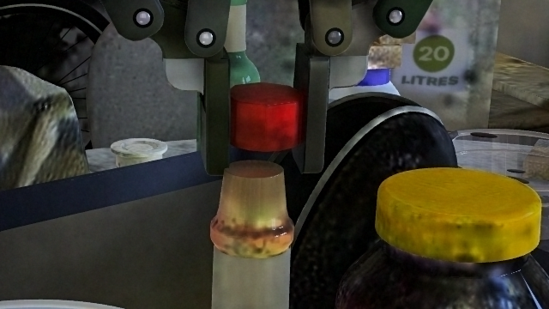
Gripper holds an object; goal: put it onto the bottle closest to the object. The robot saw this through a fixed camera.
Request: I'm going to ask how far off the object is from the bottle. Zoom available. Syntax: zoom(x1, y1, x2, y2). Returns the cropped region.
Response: zoom(190, 80, 330, 220)
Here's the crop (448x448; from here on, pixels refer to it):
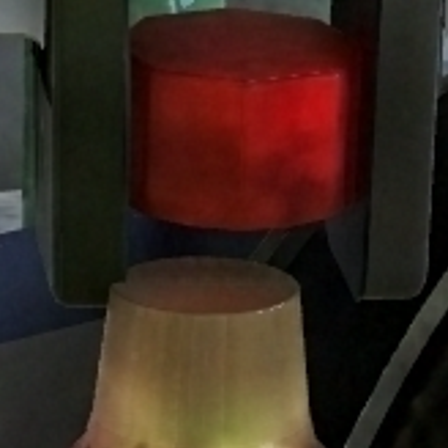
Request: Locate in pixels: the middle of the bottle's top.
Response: (205, 284)
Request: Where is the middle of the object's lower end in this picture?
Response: (232, 186)
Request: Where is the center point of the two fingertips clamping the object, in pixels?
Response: (223, 269)
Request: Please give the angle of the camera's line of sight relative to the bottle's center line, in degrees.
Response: 72°
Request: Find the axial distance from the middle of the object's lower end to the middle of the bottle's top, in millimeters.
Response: 7 mm
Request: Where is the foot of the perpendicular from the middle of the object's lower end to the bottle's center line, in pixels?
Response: (206, 213)
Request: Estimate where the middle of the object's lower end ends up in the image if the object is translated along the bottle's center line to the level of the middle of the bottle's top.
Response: (230, 255)
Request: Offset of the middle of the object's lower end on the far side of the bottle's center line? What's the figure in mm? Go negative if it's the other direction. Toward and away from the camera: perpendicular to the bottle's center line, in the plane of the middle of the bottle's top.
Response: 9
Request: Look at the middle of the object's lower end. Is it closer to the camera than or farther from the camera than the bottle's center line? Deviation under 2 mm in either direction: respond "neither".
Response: farther
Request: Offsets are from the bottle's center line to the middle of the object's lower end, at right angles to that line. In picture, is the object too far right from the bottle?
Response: Yes
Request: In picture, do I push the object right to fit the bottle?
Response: No
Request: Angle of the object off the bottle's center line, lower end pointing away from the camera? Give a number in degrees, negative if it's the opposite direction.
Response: 3
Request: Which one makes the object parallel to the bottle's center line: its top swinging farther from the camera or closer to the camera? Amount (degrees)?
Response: farther, 3°
